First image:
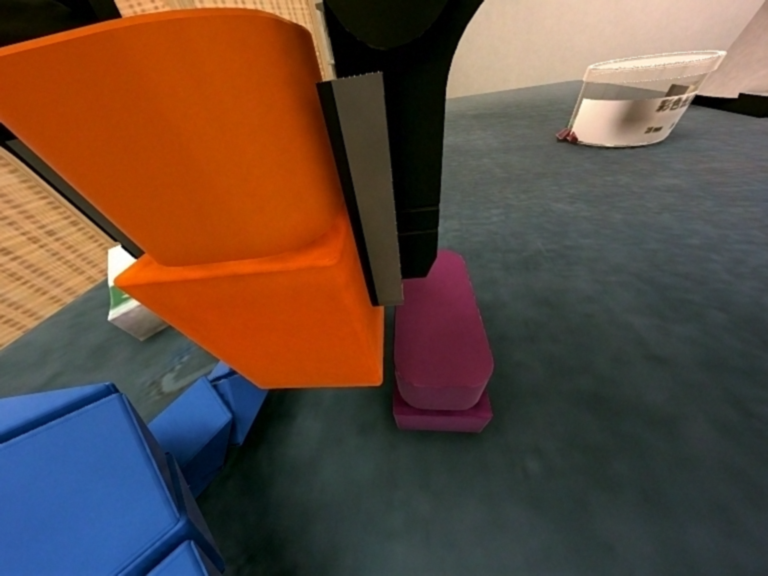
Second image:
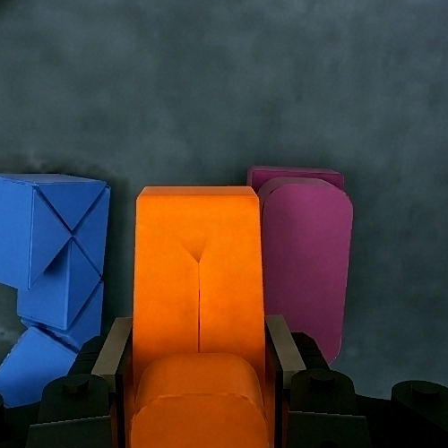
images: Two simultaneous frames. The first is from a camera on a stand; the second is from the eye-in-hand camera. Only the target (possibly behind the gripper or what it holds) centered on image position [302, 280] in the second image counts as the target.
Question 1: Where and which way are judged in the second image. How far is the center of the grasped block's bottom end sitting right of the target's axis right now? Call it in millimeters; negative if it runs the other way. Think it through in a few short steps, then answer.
Leading end at [199, 293], target at [302, 280]
Gap along the axis ≈ 8.9 mm
Pushed straight on, it lands at [199, 284]
Its miss has a component of 99.5 px left
Scale that way ≈ 3.21 px/mm
Offset = 99.5 / 3.21 = 31.0 mm
=> -31.0

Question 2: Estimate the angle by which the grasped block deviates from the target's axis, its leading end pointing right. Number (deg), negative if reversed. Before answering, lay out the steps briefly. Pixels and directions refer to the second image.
Leading end at [199, 293]
50 mm back along its center line: [198, 369]
If it were straight, that would be at [201, 368]
The difference has a component of 3.4 px left
At about 4.79 px/mm, that's 3.4 / 4.79 = 0.7 mm
Its rear end leans asin(0.7 / 50) = 1° that way, so its leading end points right
=> 1

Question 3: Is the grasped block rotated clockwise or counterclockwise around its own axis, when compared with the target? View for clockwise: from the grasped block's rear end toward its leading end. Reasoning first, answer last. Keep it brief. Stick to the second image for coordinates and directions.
Across its leading end, its midline runs from [146, 294] to [252, 292]
Matched to the target, that would run from [146, 291] to [252, 295]
So it's rolled about 3° counterclockwise
=> Counterclockwise
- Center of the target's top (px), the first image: [434, 300]
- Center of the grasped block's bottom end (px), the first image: [339, 292]
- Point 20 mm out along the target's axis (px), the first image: [436, 255]
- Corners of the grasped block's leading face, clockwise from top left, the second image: [143, 186], [253, 185], [251, 392], [149, 394]
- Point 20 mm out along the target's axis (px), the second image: [316, 301]
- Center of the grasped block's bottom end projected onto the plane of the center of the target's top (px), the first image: [345, 308]

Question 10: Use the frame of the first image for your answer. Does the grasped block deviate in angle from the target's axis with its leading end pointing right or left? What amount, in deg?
Right, 1 degree
